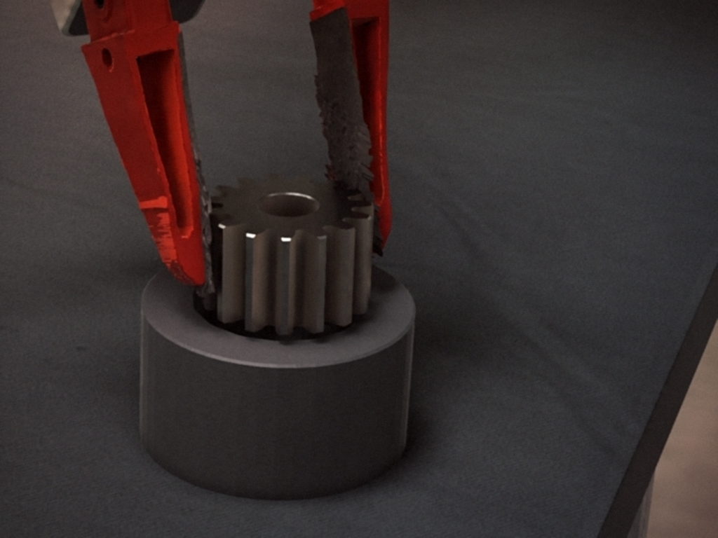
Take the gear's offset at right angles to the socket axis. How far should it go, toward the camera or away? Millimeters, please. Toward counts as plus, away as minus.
-3 mm
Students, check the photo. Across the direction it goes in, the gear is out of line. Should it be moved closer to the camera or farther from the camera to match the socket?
Farther
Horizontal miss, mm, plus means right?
2 mm
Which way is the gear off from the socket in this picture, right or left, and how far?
Right, 2 mm
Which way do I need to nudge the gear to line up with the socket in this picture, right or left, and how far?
Left, 2 mm
